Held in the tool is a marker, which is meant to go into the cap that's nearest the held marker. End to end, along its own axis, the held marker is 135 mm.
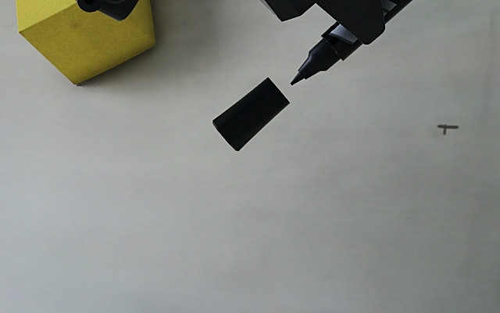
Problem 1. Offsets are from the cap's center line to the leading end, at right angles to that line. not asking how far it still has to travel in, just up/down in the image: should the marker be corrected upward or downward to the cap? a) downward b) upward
b
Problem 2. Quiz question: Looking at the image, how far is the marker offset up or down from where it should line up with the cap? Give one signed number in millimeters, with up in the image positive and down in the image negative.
-1.5 mm
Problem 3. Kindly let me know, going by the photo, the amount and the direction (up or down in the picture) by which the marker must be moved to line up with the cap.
Up, 1.5 mm
